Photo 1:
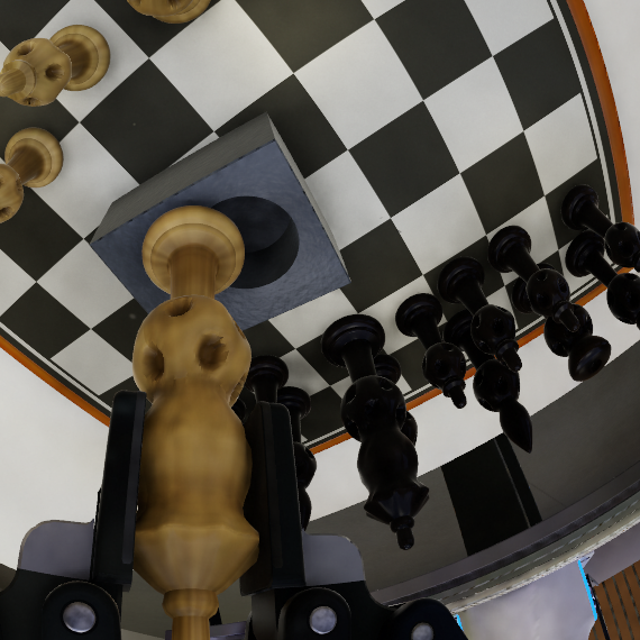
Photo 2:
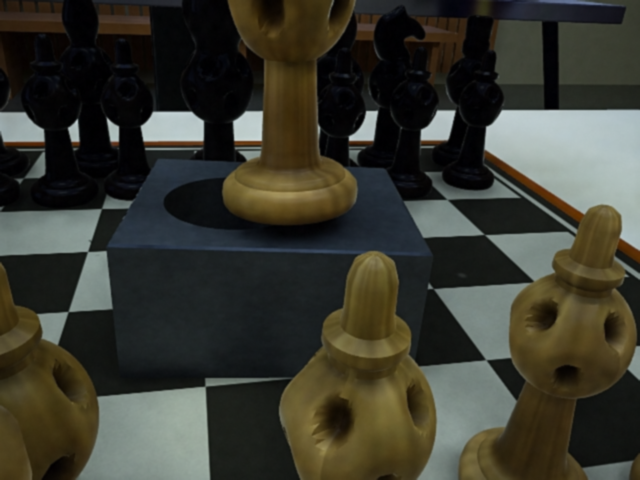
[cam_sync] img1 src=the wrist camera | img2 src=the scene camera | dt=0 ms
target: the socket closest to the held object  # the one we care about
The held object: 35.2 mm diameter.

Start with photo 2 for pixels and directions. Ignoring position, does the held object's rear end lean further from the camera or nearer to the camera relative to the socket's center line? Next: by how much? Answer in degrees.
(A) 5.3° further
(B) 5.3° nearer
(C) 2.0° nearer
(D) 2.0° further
D
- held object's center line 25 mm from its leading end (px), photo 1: (193, 292)
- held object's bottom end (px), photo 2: (290, 200)
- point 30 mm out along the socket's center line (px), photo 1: (248, 295)
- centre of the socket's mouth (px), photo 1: (245, 245)
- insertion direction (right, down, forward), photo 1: [0.03, -0.58, 0.81]
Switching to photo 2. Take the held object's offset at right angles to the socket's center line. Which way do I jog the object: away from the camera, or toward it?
away
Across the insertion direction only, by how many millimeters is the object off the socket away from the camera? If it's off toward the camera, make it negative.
-10 mm
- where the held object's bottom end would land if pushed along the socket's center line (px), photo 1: (194, 242)
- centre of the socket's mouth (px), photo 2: (234, 200)
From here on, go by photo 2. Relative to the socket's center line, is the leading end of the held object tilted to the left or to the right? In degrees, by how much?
3.9° right
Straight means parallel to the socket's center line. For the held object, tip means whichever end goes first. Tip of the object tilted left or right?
Right
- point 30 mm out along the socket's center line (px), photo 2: (234, 93)
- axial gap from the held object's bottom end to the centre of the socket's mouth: 5 mm
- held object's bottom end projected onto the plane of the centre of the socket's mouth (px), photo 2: (289, 217)
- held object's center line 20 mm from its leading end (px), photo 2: (288, 125)
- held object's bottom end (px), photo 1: (193, 249)
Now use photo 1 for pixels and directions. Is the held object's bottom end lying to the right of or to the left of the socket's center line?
left
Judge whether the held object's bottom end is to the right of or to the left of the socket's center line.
left
